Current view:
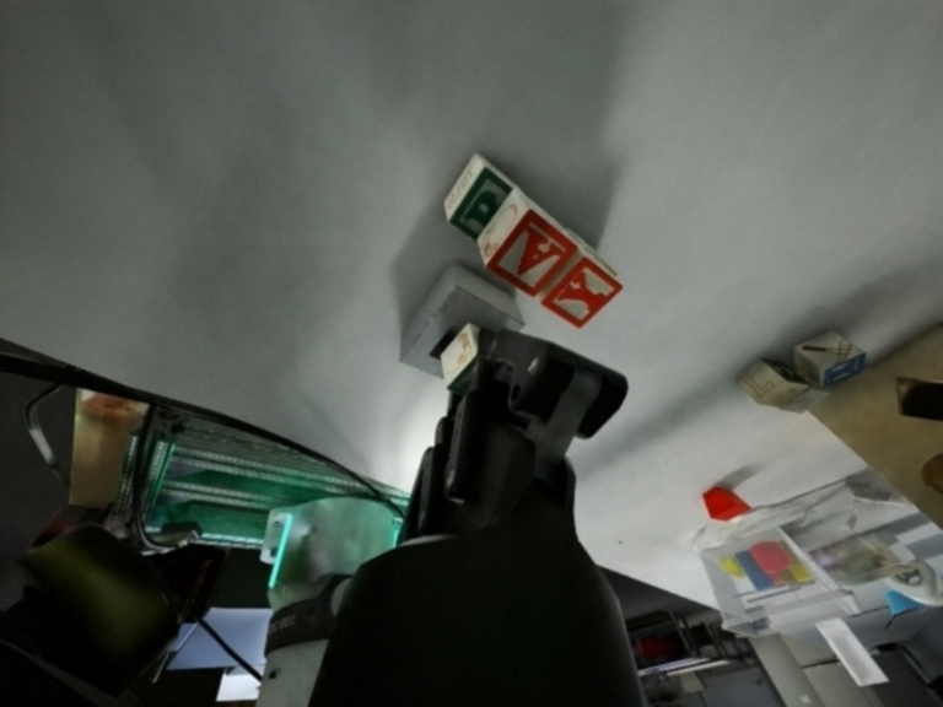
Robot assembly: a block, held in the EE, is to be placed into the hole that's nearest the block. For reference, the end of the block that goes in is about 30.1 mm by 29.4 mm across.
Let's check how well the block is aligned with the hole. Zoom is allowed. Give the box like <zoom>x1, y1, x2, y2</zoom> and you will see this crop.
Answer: <zoom>400, 310, 570, 480</zoom>
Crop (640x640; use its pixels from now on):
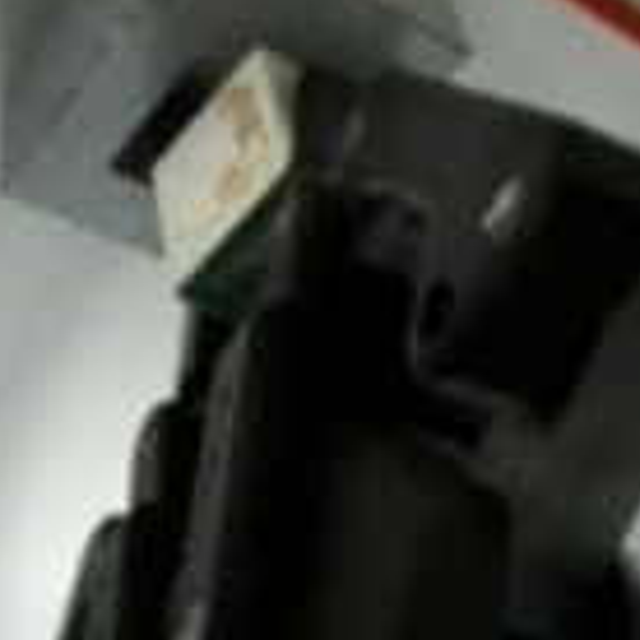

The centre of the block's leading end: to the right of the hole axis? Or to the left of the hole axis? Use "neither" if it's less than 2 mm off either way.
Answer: Right

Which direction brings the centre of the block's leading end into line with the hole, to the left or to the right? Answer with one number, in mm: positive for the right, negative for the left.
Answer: -6.1

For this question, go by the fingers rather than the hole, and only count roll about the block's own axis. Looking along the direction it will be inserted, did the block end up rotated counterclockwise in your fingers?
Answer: No

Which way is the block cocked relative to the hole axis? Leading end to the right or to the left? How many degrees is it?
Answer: Left, 4°

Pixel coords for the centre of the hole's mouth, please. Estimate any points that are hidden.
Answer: (235, 143)

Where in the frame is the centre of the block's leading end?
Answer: (272, 144)

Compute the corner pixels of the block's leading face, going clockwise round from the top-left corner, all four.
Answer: (256, 41), (394, 119), (287, 235), (149, 170)

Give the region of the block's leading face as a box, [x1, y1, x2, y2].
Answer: [149, 41, 394, 235]

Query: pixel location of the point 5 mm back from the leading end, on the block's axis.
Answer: (278, 163)

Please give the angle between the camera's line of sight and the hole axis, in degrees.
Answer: 40°

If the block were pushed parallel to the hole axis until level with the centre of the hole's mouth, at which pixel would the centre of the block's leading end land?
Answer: (270, 134)

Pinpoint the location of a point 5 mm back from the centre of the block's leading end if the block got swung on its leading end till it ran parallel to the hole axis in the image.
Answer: (276, 164)
